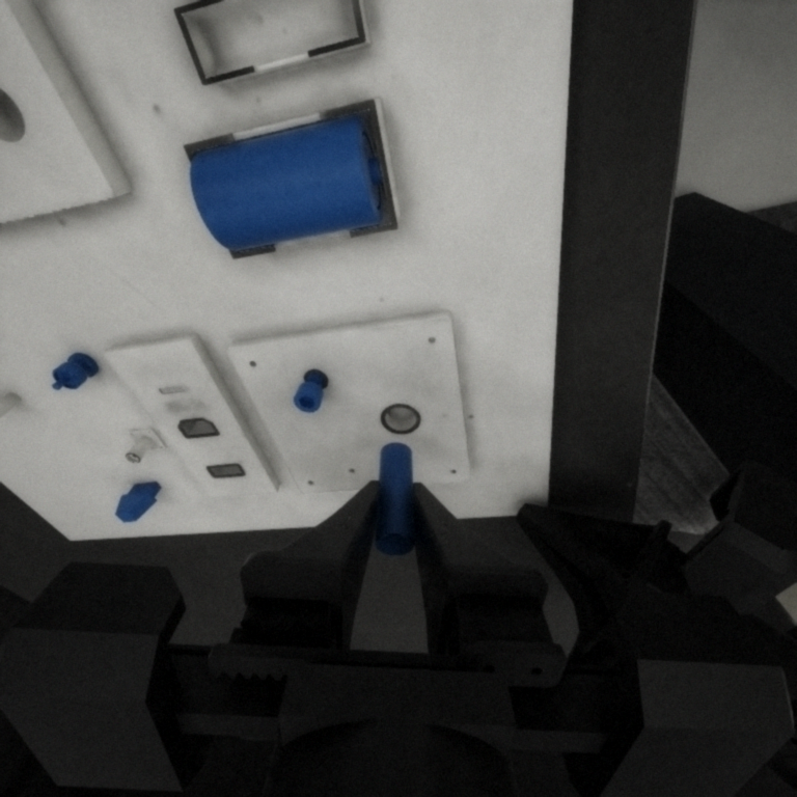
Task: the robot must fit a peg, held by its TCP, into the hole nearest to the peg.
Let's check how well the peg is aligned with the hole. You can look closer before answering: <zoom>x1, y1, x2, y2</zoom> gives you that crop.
<zoom>290, 400, 500, 610</zoom>
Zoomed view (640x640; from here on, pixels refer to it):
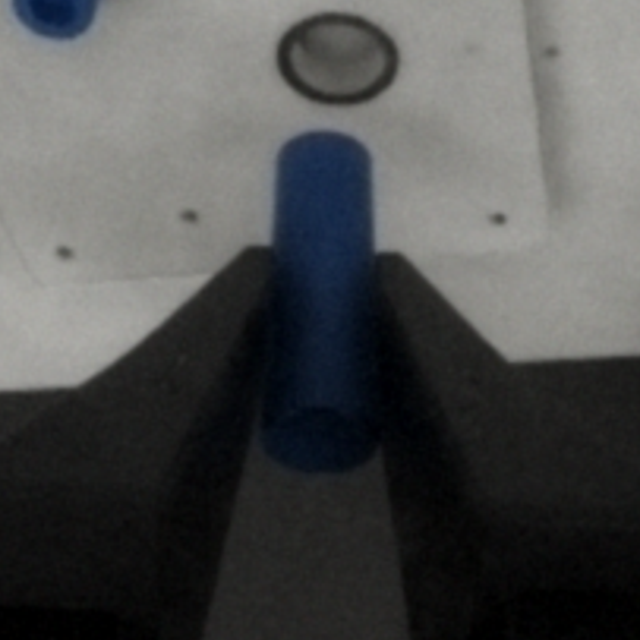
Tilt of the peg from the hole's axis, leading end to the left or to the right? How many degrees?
3.1 degrees left
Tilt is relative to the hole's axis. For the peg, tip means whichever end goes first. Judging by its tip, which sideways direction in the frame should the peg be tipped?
Right
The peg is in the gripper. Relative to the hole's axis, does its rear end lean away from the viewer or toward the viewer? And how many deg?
0.6 degrees away
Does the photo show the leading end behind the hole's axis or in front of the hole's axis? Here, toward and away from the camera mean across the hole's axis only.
Behind
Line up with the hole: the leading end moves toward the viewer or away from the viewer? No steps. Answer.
Toward
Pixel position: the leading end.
(324, 162)
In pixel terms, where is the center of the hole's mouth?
(337, 60)
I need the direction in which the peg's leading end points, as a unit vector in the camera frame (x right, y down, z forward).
[0.02, -0.63, 0.78]
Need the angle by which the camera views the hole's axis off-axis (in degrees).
41.2
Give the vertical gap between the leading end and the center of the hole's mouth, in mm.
22
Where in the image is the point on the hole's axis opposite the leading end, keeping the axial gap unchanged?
(328, 149)
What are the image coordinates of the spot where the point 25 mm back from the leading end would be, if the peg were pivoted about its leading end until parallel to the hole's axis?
(311, 283)
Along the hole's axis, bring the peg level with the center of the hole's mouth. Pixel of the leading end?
(333, 73)
